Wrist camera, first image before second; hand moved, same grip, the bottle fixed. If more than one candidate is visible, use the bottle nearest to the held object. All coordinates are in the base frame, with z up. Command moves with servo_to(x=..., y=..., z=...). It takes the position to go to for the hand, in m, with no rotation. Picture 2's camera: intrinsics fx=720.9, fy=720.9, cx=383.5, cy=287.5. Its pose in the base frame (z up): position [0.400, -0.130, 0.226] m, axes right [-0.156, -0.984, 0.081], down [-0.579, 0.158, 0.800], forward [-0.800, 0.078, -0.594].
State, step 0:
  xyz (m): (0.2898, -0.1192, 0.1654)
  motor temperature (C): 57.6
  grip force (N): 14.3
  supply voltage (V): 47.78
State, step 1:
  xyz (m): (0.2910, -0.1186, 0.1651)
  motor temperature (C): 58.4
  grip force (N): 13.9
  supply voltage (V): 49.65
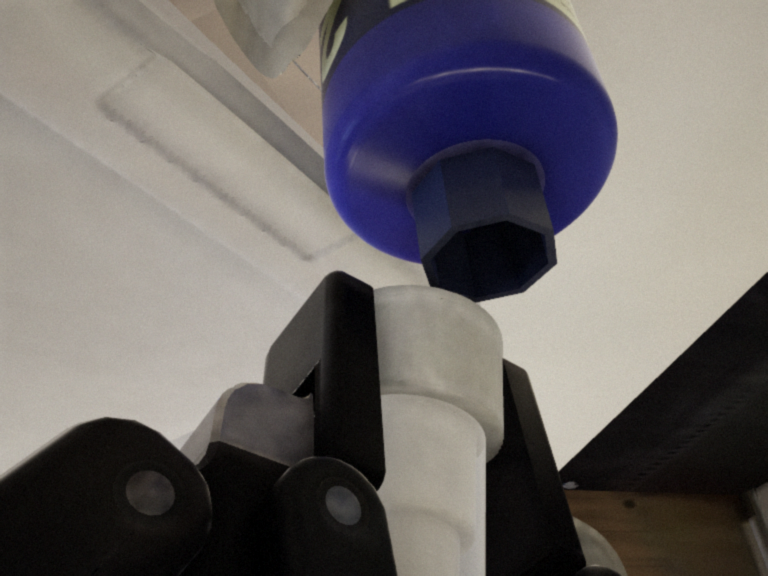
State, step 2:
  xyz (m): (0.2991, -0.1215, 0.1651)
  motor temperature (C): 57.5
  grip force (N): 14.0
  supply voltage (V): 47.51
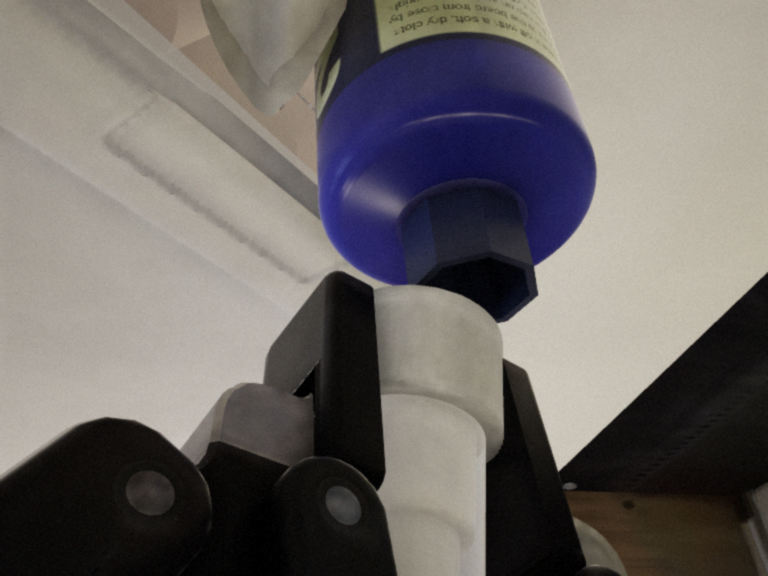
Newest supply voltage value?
47.51 V

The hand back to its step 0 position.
servo_to(x=0.2898, y=-0.1192, z=0.1654)

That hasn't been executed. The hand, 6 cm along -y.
servo_to(x=0.2991, y=-0.1815, z=0.1651)

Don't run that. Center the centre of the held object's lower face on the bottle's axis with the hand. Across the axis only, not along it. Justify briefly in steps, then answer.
Now at (0.2991, -0.1215, 0.1651)
Move by (-0.0016, -0.0109, 0.0000)
x: 0.2991 - 0.0016 = 0.2975
y: -0.1215 - 0.0109 = -0.1324
z: 0.1651 + 0.0000 = 0.1651
Answer: servo_to(x=0.2975, y=-0.1324, z=0.1651)
